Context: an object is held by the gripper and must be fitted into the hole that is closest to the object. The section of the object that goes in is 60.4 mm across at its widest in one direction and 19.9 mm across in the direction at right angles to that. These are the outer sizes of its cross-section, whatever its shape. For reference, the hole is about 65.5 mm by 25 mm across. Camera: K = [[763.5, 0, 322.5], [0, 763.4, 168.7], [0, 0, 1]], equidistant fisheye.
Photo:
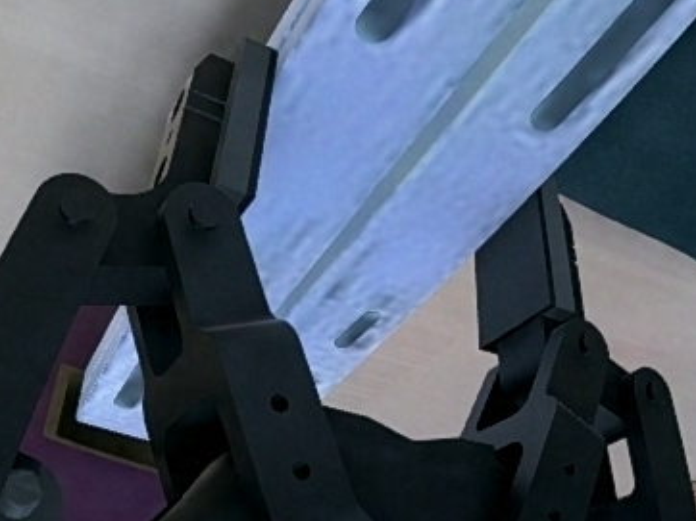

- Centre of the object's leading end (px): (166, 420)

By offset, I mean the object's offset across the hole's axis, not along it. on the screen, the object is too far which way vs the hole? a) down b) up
b

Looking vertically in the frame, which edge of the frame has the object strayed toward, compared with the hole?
The top edge
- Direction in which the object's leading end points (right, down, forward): [-0.47, 0.64, 0.60]
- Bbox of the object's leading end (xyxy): [74, 369, 250, 466]
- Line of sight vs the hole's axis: 28°

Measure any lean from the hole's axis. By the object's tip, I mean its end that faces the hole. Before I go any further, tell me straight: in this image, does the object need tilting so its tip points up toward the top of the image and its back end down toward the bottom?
Yes
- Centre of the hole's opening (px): (152, 432)

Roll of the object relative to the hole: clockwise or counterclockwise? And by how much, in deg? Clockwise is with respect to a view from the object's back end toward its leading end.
Counterclockwise, 1°
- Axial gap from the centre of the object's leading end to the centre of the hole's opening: 9.9 mm

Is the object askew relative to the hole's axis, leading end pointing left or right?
Right
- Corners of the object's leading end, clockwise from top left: (85, 369), (250, 417), (247, 466), (74, 421)
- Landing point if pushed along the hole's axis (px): (155, 428)
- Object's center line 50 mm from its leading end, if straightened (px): (232, 364)
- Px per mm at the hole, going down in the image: 2.7
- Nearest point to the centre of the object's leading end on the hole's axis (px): (163, 424)

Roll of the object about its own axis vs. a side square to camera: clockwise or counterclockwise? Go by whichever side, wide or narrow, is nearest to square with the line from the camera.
Counterclockwise
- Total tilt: 6°
